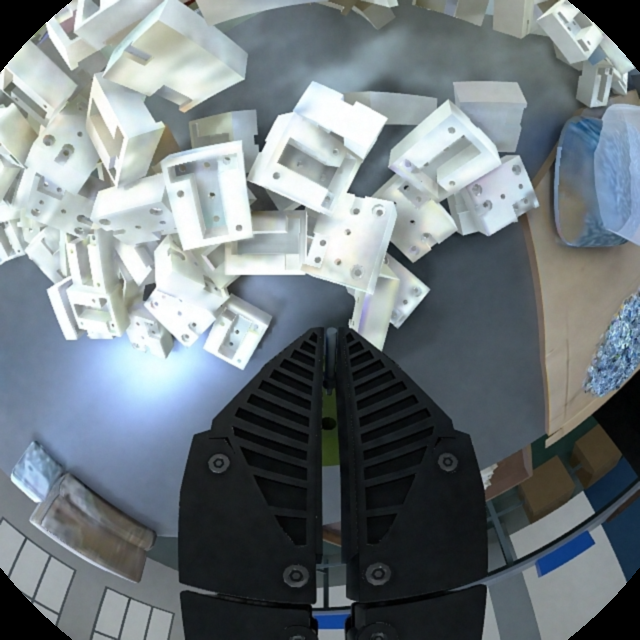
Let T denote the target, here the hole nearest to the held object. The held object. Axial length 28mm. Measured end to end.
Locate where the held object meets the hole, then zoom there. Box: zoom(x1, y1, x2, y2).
zoom(230, 330, 410, 510)
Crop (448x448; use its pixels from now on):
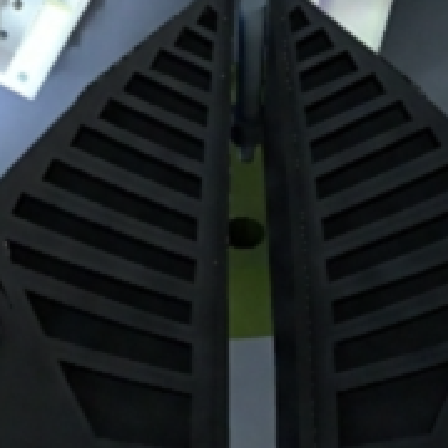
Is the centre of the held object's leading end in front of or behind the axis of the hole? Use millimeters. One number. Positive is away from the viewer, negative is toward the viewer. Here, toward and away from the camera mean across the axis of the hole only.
-6.9
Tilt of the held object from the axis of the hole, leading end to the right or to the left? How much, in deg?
Left, 0.4 deg
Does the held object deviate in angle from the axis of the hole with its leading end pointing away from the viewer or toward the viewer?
Away
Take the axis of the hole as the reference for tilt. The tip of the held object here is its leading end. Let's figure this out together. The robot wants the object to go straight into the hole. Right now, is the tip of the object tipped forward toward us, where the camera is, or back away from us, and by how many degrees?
Back away from us, 6.0 degrees.
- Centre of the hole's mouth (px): [243, 232]
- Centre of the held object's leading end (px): [246, 156]
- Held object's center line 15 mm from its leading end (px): [250, 81]
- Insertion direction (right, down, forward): [-0.02, 0.90, 0.44]
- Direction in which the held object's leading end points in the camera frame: [-0.02, 0.84, 0.54]
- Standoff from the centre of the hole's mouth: 24.6 mm
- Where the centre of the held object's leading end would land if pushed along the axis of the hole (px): [240, 261]
